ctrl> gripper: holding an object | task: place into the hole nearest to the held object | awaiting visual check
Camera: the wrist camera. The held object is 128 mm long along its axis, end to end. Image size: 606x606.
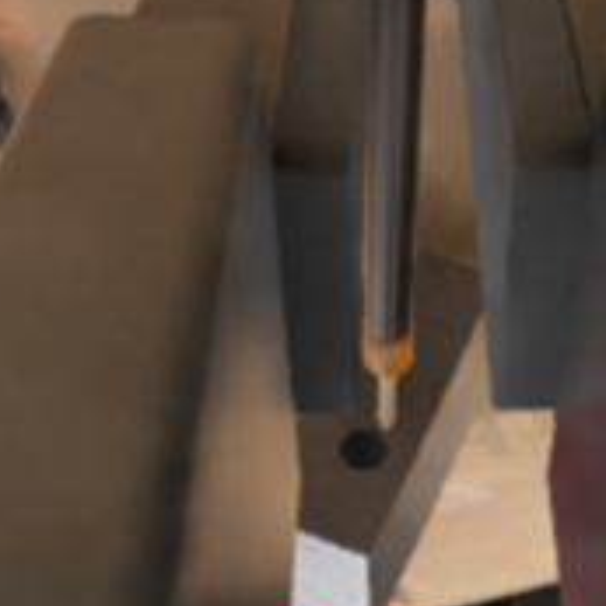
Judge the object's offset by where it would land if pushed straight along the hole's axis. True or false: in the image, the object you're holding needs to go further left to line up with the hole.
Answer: True
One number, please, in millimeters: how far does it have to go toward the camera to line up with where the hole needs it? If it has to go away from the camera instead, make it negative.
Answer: +3.0 mm
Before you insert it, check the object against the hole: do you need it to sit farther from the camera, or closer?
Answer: Closer
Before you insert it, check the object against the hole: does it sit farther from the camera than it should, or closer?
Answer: Farther
